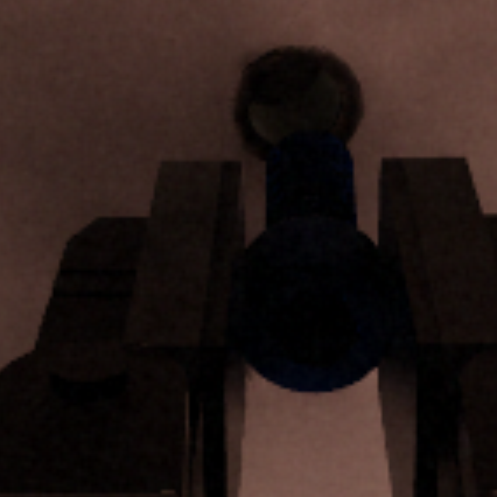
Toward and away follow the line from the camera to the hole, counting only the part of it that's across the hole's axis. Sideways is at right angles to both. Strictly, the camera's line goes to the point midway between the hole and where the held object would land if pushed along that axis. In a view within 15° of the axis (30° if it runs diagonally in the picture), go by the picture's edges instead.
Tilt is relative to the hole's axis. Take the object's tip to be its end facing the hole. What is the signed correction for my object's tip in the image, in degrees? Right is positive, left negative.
-10°
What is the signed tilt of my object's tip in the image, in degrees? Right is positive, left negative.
10°
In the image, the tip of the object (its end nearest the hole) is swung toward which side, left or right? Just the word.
right
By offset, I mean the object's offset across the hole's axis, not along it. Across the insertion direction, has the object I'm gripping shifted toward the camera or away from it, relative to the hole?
It has shifted away from the camera.
